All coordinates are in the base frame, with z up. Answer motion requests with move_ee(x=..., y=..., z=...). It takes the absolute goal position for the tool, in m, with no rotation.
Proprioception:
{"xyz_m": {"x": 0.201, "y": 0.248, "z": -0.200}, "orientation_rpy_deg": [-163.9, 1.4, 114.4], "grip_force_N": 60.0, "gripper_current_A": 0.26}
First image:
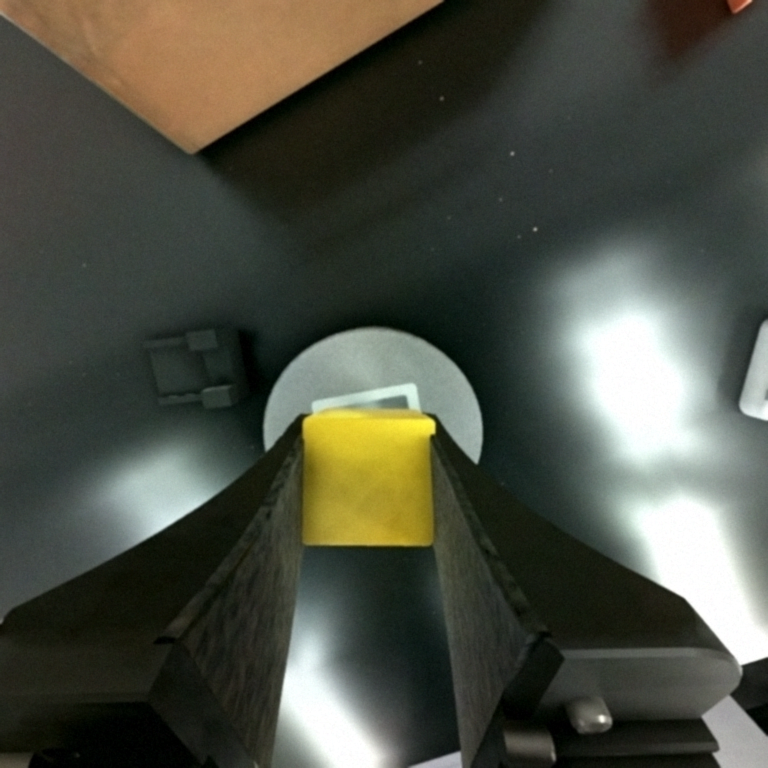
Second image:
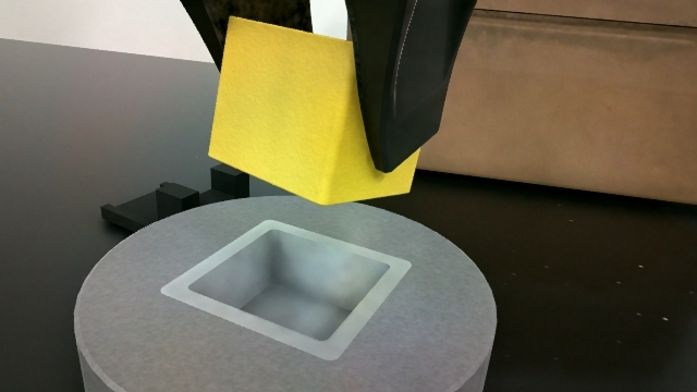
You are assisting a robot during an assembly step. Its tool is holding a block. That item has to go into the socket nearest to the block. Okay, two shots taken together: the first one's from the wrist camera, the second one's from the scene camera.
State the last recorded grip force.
60.0 N
